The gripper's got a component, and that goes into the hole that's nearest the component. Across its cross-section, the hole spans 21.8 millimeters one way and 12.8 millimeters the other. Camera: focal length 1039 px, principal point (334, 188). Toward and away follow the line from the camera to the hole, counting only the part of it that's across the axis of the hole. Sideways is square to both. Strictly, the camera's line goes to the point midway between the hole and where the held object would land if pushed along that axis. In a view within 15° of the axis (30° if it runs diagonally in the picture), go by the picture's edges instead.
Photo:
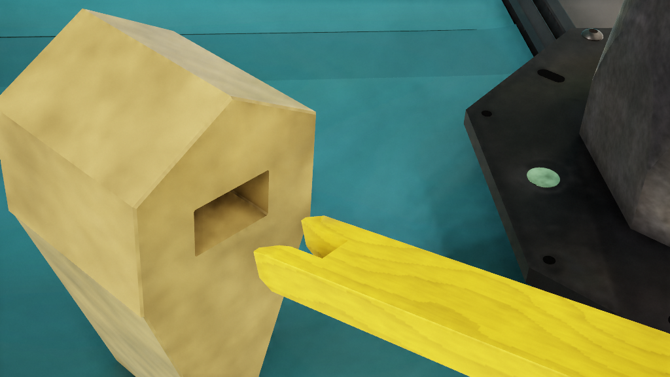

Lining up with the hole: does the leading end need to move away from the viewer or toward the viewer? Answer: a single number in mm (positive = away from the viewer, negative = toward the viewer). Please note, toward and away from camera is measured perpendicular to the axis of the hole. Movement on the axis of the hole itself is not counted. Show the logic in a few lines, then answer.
Leading end at (282, 246), hole at (232, 212)
Gap along the axis ≈ 15.7 mm
Pushed straight in, it lands at (232, 212)
Its miss has a component of 0.2 px toward the viewer
Scale that way ≈ 2.65 px/mm
Offset = 0.2 / 2.65 = 0.1 mm
Answer: 0.1

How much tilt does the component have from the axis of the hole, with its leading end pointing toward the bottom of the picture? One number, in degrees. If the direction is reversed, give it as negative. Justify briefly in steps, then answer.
Leading end at (282, 246)
50 mm back along its center line: (473, 320)
If it were straight, that would be at (471, 374)
The difference has a component of 45.2 px toward the top of the picture
At about 5.49 px/mm, that's 45.2 / 5.49 = 8.2 mm
Its rear end leans asin(8.2 / 50) = 9° that way, so its leading end points toward the bottom of the picture
Answer: 9

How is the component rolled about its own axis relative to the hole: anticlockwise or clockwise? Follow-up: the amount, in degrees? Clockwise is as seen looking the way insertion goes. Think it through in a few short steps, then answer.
Across its leading end, its midline runs from (279, 232) to (285, 261)
Matched to the hole, that would run from (279, 231) to (285, 261)
So it's rolled about 2° anticlockwise
Answer: 2 degrees anticlockwise

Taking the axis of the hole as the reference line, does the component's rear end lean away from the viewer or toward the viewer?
Toward
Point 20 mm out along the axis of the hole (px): (297, 256)
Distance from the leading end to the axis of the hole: 0.1 mm
